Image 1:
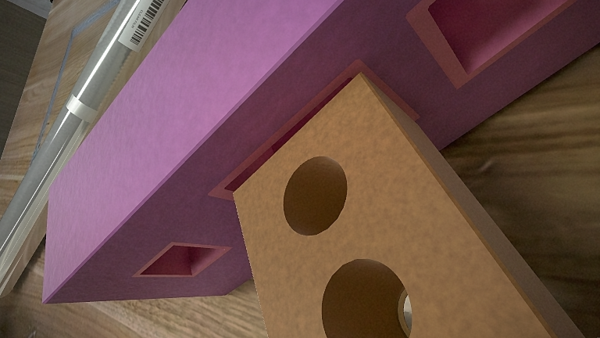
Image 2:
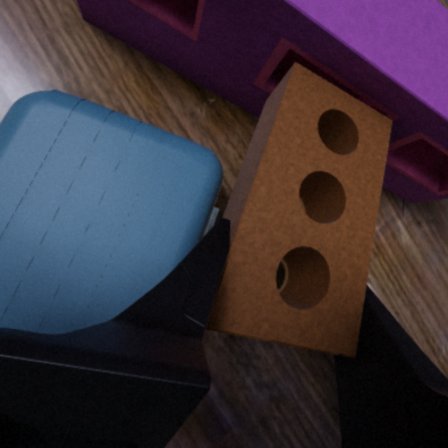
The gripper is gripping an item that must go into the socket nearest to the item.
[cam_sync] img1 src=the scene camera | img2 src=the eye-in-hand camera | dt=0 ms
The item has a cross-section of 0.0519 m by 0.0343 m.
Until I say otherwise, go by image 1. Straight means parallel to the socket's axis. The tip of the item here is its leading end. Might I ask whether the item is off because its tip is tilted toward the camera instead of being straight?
No

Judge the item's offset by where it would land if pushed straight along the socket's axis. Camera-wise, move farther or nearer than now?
Farther

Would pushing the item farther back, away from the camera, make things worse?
No

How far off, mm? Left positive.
-2.6 mm

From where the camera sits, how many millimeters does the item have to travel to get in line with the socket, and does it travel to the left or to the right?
2.6 mm, to the left
